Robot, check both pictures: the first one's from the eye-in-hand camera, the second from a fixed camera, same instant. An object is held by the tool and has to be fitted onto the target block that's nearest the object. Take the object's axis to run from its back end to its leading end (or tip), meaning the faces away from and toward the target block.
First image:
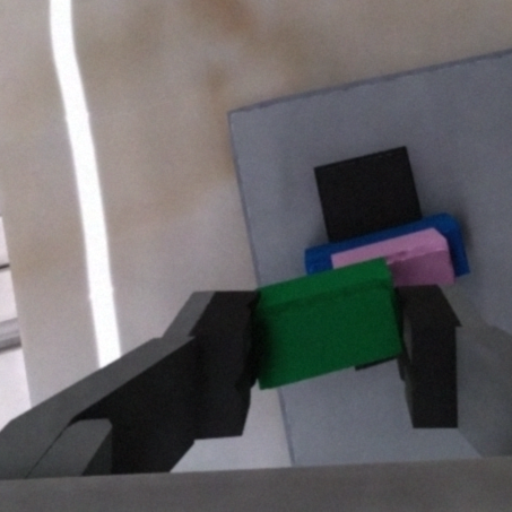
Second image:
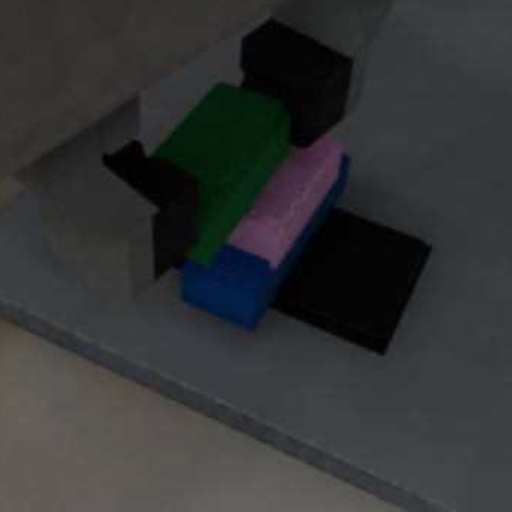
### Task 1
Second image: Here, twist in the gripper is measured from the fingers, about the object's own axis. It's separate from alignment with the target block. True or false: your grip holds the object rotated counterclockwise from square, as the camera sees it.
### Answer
True
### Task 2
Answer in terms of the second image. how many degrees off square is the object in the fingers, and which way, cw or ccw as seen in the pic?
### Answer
12° ccw
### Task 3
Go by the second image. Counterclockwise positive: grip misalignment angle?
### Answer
+12°
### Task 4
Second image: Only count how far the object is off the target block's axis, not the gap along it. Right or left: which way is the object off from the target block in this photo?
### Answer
It's off to the left.
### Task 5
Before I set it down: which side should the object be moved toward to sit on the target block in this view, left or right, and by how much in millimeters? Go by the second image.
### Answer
Right, 11.9 millimeters
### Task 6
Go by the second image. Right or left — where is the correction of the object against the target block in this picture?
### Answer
Right
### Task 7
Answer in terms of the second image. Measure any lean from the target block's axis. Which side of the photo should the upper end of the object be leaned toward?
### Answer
The right.
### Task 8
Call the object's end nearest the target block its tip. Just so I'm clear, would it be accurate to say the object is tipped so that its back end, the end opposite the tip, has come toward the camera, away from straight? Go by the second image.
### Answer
Yes
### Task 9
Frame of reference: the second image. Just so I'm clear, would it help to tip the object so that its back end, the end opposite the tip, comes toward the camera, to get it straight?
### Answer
No
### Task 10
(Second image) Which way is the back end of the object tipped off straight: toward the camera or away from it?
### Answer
The back end is tipped toward the camera.
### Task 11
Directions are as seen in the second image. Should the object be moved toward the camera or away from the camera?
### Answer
away from the camera
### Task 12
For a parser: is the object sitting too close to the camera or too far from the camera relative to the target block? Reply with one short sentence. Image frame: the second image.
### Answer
It is too close to the camera.
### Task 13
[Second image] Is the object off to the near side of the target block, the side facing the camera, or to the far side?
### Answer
near
